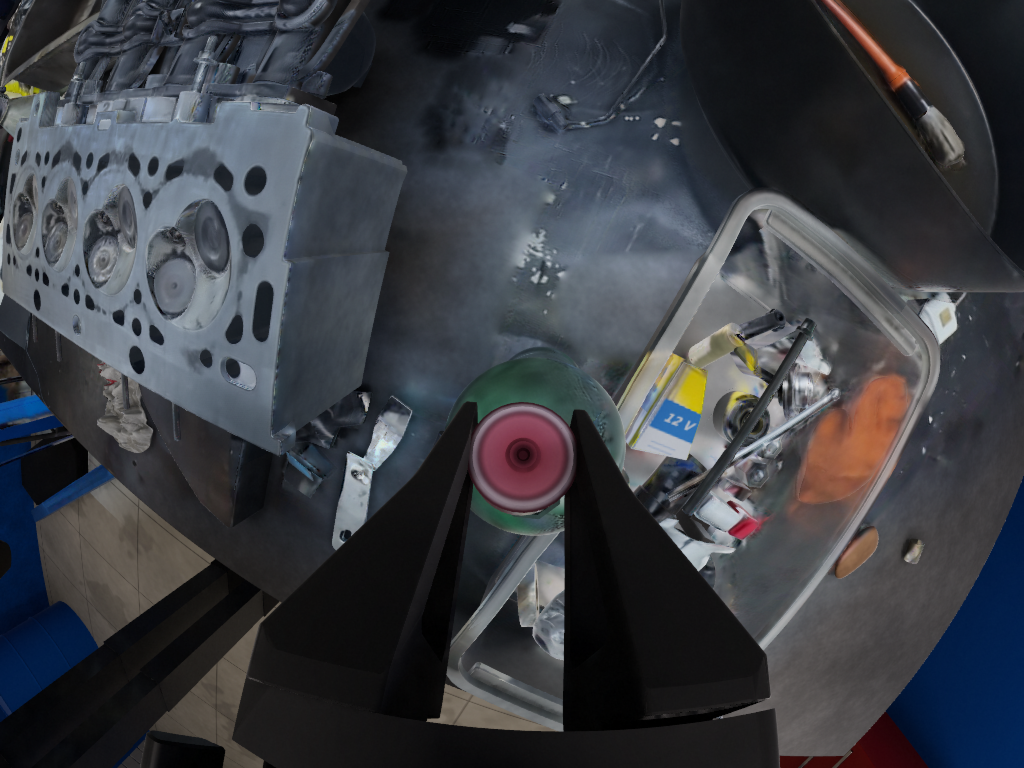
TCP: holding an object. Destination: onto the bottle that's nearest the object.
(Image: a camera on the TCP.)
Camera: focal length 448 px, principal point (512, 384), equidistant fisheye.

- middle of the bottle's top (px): (529, 489)
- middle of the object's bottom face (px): (520, 467)
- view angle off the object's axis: 8°
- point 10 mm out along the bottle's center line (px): (527, 501)
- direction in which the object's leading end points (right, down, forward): [-0.01, 0.32, 0.95]
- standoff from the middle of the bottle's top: 10.8 mm
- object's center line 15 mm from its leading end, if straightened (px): (516, 486)
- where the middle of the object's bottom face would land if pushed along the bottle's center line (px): (522, 456)
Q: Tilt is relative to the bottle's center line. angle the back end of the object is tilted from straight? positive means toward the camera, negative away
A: +26°
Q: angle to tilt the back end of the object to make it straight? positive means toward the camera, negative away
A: -26°
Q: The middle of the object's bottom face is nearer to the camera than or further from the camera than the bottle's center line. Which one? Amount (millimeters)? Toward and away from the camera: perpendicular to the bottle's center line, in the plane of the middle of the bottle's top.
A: nearer, 9.6 mm
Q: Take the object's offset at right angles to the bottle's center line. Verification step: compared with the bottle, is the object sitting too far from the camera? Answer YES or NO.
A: NO
